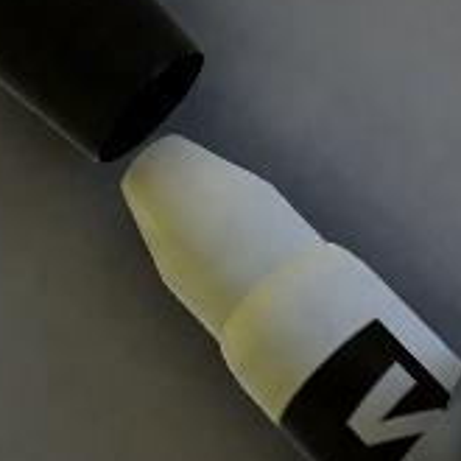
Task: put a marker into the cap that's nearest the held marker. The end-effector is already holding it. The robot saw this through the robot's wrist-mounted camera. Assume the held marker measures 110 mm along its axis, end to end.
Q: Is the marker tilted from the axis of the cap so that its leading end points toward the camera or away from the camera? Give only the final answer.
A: Away
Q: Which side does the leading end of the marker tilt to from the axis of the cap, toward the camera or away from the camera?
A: Away
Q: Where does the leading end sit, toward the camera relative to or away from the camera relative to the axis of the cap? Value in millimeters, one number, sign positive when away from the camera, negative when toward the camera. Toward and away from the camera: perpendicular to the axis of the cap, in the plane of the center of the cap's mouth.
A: 2
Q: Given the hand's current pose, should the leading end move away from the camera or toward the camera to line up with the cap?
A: Toward
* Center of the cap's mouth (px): (149, 105)
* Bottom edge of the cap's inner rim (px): (98, 159)
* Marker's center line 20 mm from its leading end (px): (285, 306)
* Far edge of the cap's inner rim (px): (161, 119)
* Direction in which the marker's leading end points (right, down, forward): [-0.68, -0.73, 0.12]
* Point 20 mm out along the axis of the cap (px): (294, 248)
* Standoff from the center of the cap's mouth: 4 mm
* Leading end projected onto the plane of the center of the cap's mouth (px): (125, 137)
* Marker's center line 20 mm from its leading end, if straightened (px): (295, 304)
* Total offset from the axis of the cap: 4 mm
